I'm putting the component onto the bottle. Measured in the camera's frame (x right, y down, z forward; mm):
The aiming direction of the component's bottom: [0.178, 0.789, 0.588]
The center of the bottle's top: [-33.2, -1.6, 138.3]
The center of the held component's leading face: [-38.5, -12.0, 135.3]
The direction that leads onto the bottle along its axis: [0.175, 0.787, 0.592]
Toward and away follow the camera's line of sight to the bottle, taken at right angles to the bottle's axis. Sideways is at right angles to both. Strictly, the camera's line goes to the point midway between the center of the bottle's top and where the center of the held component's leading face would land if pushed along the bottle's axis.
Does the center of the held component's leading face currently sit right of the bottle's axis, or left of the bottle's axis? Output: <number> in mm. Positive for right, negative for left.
-1.7

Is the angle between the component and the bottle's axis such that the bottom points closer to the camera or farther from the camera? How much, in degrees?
0°

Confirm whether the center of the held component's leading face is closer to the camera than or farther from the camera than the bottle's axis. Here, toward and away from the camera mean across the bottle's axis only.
farther
